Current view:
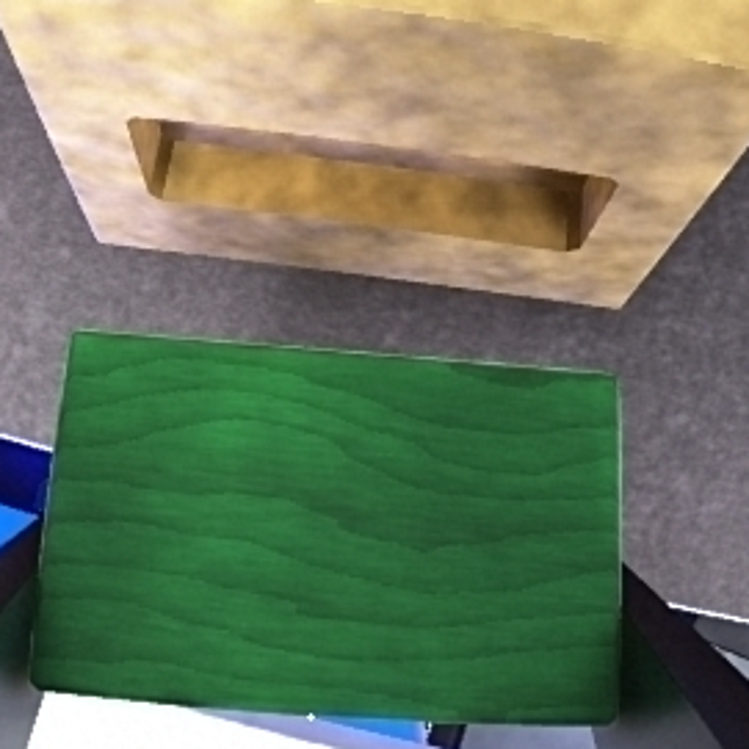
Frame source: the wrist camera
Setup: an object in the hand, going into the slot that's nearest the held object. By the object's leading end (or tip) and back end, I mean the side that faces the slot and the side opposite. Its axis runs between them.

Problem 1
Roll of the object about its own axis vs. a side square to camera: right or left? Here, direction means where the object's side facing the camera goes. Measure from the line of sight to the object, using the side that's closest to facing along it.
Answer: Right
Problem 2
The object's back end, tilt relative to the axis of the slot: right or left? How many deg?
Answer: 3° right
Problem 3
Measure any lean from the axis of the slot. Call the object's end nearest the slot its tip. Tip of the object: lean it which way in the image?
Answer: Right
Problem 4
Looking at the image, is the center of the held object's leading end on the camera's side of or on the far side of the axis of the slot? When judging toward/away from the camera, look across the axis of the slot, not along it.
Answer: Camera's side
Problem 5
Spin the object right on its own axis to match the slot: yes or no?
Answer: No
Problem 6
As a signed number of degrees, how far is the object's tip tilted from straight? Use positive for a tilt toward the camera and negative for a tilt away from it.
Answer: -2°
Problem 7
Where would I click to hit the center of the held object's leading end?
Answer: (342, 378)
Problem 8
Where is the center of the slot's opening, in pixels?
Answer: (367, 187)
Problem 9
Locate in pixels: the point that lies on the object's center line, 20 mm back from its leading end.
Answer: (333, 521)
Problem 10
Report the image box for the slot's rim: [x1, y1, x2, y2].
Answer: [123, 115, 621, 253]
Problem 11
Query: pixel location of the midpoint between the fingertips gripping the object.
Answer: (329, 564)
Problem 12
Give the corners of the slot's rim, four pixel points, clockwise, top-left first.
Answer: (123, 115), (621, 179), (577, 253), (150, 199)
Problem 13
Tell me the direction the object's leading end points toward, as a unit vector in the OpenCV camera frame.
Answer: [0.05, -0.94, 0.33]
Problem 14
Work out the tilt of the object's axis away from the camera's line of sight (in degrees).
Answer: 72
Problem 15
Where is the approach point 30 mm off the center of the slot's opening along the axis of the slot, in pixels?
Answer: (343, 369)
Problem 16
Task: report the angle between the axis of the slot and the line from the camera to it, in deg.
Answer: 64
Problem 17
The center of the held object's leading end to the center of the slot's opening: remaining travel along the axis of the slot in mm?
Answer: 34.0 mm
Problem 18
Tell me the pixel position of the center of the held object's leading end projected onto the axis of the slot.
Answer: (340, 395)
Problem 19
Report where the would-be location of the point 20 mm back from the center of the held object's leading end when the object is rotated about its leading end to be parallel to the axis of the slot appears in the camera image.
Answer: (324, 521)
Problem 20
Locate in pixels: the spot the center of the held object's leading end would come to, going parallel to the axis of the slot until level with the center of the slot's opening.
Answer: (371, 160)
